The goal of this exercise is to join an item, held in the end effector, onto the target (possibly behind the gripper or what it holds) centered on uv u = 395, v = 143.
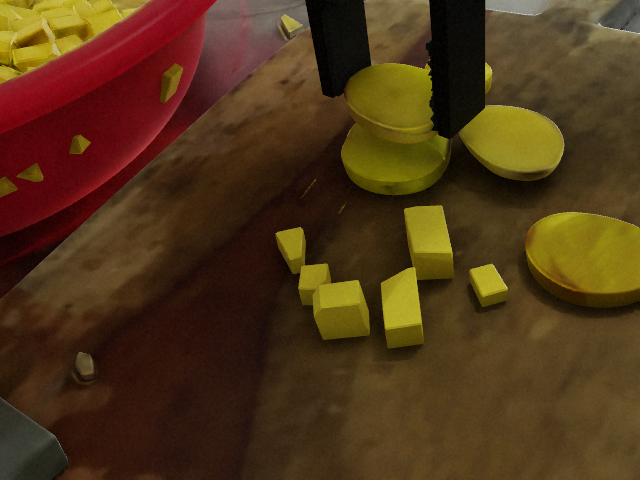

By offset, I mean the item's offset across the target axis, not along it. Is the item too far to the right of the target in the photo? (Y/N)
Y
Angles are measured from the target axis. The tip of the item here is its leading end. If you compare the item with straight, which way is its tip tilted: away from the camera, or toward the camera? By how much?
Away from the camera, 3.6 degrees
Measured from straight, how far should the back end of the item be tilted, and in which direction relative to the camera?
3.6°, away from the camera
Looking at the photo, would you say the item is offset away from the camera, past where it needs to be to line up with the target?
Yes
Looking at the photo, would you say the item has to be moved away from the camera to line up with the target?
No
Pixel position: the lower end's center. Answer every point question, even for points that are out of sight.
[399, 110]
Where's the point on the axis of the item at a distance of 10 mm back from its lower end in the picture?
[396, 94]
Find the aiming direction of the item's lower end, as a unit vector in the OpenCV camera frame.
[0.19, 0.68, 0.71]
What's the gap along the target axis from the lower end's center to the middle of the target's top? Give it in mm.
16.2 mm
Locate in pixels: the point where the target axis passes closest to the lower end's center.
[392, 116]
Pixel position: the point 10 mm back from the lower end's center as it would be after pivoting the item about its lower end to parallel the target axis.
[397, 93]
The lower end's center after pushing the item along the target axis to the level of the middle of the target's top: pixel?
[402, 137]
